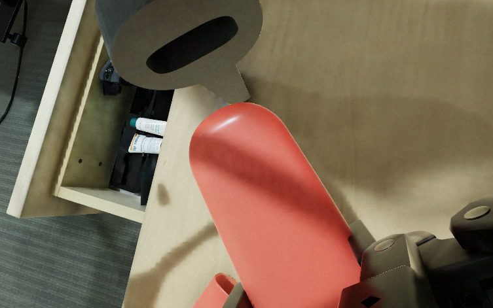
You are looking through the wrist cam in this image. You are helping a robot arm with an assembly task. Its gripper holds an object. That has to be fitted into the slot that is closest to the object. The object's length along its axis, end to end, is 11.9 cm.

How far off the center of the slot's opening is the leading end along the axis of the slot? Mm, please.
26.8 mm
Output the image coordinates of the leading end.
(218, 111)
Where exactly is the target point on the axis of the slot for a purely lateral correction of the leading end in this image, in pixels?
(219, 109)
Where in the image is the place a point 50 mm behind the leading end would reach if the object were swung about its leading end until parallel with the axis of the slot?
(276, 247)
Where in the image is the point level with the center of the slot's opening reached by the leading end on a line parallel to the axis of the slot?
(192, 49)
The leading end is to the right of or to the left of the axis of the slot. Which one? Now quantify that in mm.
left, 0.6 mm
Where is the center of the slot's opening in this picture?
(192, 46)
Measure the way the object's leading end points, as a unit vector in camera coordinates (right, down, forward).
[-0.47, -0.88, 0.11]
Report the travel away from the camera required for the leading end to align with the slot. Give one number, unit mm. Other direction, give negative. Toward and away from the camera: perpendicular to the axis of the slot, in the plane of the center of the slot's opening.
-1.7
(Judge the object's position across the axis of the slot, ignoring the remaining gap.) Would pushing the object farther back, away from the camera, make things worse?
Yes
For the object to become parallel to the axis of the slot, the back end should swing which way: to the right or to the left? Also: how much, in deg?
left, 5 deg
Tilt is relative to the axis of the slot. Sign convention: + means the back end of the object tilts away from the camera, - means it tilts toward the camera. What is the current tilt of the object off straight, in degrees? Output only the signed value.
+7
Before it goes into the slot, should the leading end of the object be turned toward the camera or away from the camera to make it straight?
away
